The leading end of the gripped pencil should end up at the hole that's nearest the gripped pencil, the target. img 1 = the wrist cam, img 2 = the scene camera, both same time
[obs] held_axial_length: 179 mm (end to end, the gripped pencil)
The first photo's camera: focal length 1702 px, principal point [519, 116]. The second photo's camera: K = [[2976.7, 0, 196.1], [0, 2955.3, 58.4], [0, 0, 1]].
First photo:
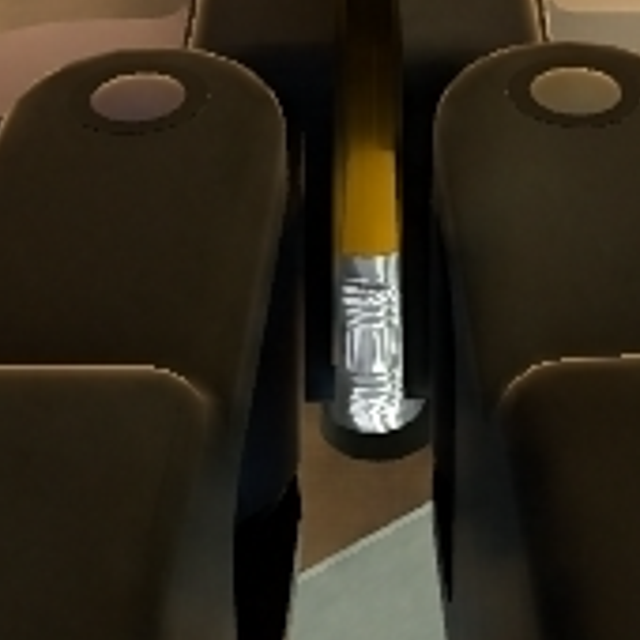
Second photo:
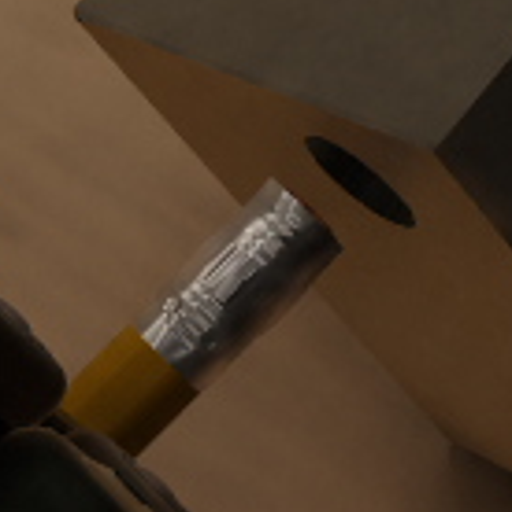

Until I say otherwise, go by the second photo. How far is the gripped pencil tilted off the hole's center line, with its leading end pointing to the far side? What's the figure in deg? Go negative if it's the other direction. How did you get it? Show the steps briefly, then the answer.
If it were straight, the gripped pencil would be seen about 77° from end-on
It's seen about 89° from end-on
Its tail end leans 89 - 77 = 12° to the far side, so its leading end points to the near side
Answer: -12

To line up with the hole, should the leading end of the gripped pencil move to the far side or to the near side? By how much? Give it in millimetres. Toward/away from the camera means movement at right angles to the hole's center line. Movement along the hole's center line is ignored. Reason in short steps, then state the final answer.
The second photo: leading end at [312, 208], hole at [359, 181]
The first photo: leading end at [371, 403], hole at [386, 408]
Let g be the gap along the axis, d the offset away from the second photo's camera, and s the offset to the right in the second photo
s ≈ -1.4 mm
In the second photo it looks 3.8 mm out along the axis: 0.97 g + 0.24 d = 3.8
In the first photo it looks -0.9 mm across the axis (right is positive): 0.59 d - 0.81 s = -0.9
Solving: g = 4.8 mm, d = -3.4 mm
Answer: 3.4 mm to the far side

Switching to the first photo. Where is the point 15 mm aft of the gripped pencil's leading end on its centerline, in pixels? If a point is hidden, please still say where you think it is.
[368, 234]

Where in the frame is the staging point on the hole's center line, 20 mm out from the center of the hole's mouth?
[335, 217]

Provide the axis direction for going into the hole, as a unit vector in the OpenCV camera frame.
[0.13, 0.78, 0.61]

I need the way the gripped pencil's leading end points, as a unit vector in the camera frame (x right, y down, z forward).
[-0.03, 0.87, 0.49]

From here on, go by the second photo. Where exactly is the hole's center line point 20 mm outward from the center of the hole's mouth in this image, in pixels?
[193, 381]

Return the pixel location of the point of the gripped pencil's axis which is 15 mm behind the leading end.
[170, 351]

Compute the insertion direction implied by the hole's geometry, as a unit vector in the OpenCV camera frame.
[0.63, -0.74, 0.24]

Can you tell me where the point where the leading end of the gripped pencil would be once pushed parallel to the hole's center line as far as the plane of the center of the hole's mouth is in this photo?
[352, 161]

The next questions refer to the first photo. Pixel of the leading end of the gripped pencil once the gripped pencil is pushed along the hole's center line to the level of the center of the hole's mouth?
[383, 446]

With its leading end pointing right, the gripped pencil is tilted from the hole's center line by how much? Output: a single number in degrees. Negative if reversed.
-11

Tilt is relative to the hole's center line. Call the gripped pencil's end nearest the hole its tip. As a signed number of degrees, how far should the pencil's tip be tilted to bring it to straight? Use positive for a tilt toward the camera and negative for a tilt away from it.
-6°

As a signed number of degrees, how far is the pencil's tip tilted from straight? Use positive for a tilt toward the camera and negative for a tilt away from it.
+6°

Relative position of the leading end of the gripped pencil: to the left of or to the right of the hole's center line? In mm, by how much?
0.9 mm left
